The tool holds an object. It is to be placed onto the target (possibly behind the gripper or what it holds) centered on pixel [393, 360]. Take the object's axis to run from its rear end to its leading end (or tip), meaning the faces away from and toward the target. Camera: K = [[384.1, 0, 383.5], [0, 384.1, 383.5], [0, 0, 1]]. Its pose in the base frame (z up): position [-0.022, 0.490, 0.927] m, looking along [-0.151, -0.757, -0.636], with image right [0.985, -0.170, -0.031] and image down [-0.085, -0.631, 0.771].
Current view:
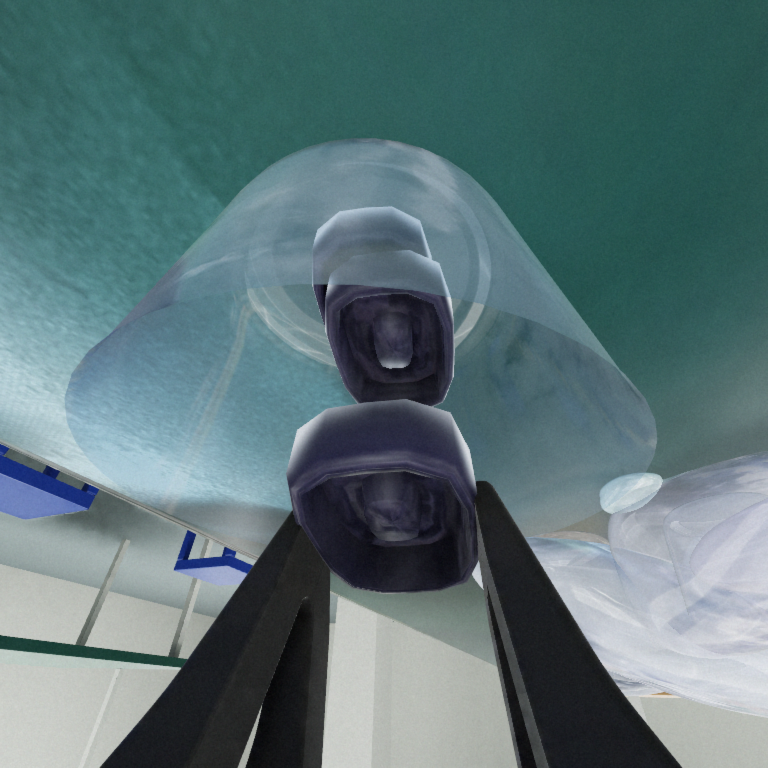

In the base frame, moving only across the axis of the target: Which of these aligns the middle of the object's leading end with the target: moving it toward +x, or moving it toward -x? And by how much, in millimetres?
0 mm
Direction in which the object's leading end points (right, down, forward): [0.02, -0.66, 0.75]
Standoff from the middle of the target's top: 34 mm
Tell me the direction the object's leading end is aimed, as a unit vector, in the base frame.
[-0.03, -0.15, -0.99]
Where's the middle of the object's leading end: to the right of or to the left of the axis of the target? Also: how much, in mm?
0 mm
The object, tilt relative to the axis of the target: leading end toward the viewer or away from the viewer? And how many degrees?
9 degrees away
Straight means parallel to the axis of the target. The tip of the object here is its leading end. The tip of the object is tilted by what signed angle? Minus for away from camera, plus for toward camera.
-9°
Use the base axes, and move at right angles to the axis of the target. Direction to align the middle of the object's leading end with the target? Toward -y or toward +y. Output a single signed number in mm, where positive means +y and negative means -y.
1
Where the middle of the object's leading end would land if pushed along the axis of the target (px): (395, 361)
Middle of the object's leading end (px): (392, 481)
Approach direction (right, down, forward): [0.03, -0.77, 0.64]
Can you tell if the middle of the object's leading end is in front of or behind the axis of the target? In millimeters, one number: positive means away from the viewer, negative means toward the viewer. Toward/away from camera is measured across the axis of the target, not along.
0
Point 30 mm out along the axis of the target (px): (391, 464)
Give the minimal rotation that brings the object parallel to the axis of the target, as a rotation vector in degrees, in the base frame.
[9, -2, 0]
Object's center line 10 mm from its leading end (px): (392, 527)
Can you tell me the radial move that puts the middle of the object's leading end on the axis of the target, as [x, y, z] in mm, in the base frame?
[-0.4, 0.5, 0.0]
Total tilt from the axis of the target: 9 degrees
